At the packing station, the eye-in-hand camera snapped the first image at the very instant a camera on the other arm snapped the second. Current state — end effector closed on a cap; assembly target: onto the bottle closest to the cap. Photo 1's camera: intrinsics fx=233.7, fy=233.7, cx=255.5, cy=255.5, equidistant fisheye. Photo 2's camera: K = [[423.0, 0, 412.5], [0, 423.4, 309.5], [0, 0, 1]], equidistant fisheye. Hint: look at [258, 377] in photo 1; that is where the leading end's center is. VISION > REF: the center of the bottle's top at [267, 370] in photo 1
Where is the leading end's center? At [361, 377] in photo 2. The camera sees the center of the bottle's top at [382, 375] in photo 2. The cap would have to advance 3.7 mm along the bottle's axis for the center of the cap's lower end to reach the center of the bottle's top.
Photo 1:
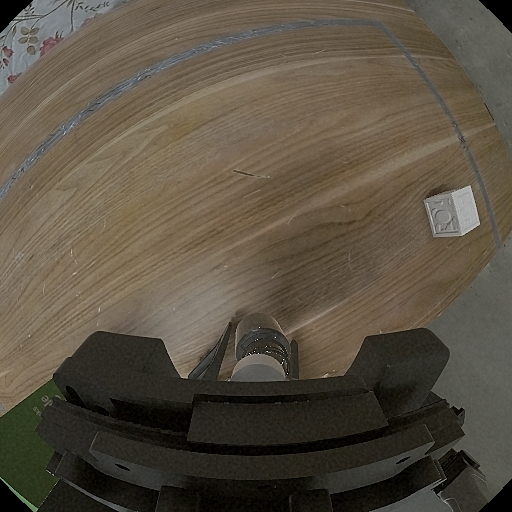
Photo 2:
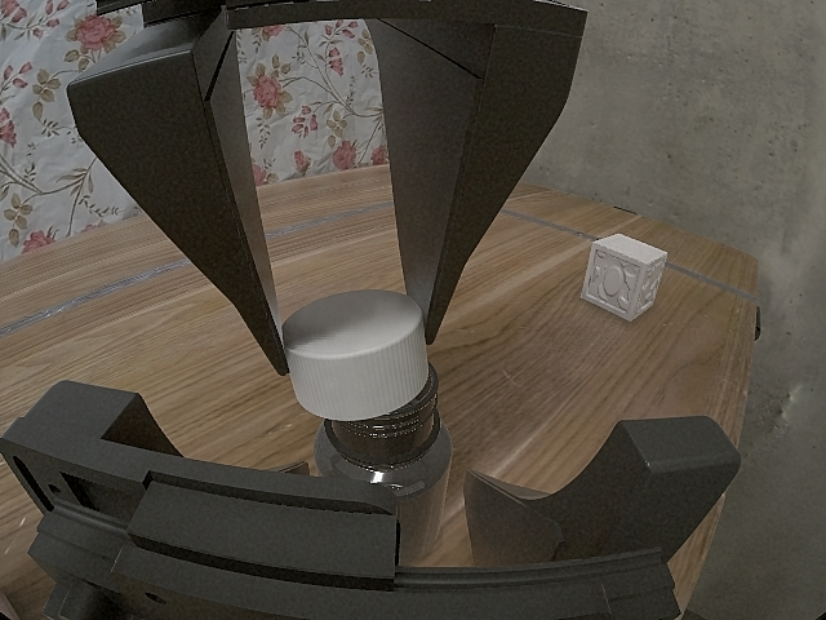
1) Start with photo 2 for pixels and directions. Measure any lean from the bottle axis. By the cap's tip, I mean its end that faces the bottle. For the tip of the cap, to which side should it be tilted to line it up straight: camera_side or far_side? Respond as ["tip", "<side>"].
["tip", "far_side"]
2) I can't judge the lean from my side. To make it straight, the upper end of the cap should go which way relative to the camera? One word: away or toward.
toward
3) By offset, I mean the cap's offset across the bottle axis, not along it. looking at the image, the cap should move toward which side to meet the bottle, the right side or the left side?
the right side
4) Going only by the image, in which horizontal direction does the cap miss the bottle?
Leftward
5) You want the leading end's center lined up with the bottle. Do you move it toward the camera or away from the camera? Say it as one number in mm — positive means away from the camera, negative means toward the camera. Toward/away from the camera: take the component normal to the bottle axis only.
5.0
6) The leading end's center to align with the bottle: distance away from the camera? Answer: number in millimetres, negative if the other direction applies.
5.0
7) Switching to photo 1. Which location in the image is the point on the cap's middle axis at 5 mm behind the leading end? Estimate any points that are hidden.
[258, 380]
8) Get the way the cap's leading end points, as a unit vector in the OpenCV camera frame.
[0.04, 0.07, 1.00]
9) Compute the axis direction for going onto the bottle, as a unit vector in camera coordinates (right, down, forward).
[-0.08, -0.03, 1.00]
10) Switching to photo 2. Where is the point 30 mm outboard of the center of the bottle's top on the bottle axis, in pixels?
[381, 282]
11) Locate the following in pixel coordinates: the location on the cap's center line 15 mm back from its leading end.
[351, 329]
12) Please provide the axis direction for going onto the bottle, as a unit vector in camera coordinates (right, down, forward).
[-0.04, 0.87, 0.49]
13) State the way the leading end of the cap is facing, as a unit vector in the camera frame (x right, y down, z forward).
[0.10, 0.90, 0.43]
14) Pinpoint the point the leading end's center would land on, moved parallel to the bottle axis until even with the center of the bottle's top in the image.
[361, 387]
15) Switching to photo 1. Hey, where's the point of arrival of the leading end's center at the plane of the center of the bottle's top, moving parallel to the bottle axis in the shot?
[258, 375]
